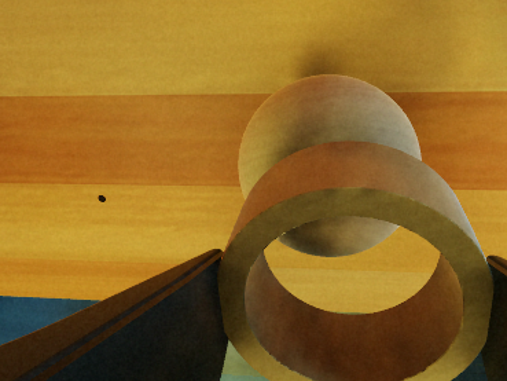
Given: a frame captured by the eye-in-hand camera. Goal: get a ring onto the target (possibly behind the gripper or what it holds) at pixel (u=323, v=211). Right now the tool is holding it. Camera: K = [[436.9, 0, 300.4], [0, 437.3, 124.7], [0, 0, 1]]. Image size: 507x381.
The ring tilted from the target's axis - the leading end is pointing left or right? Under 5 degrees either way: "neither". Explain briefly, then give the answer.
Leading end at (349, 245)
10 mm back along its center line: (350, 284)
If it were straight, that would be at (349, 283)
The difference has a component of 0.9 px right
At about 6.34 px/mm, that's 0.9 / 6.34 = 0.1 mm
Its rear end leans asin(0.1 / 10) = 1° that way, so its leading end points left
=> neither

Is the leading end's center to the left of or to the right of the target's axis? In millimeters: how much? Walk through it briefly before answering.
Leading end at (349, 245), target at (323, 211)
Gap along the axis ≈ 3.5 mm
Pushed straight on, it lands at (350, 233)
Its miss has a component of 27.9 px right
Scale that way ≈ 5.38 px/mm
Offset = 27.9 / 5.38 = 5.2 mm
=> right, 5.2 mm

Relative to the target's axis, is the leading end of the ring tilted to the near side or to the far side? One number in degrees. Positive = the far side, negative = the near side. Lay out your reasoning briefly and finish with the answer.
If it were straight, the ring would be seen about 36° from end-on
It's seen about 37° from end-on
Its rear end leans 37 - 36 = 1° to the far side, so its leading end points to the near side
=> -1

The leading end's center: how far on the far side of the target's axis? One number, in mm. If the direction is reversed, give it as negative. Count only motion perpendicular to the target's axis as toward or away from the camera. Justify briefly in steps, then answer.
Leading end at (349, 245), target at (323, 211)
Gap along the axis ≈ 3.5 mm
Pushed straight on, it lands at (350, 233)
Its miss has a component of 19.8 px to the far side
Scale that way ≈ 4.58 px/mm
Offset = 19.8 / 4.58 = 4.3 mm
=> 4.3
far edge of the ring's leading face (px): (343, 331)
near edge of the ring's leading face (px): (357, 140)
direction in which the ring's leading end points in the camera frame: [0.09, -0.36, 0.93]
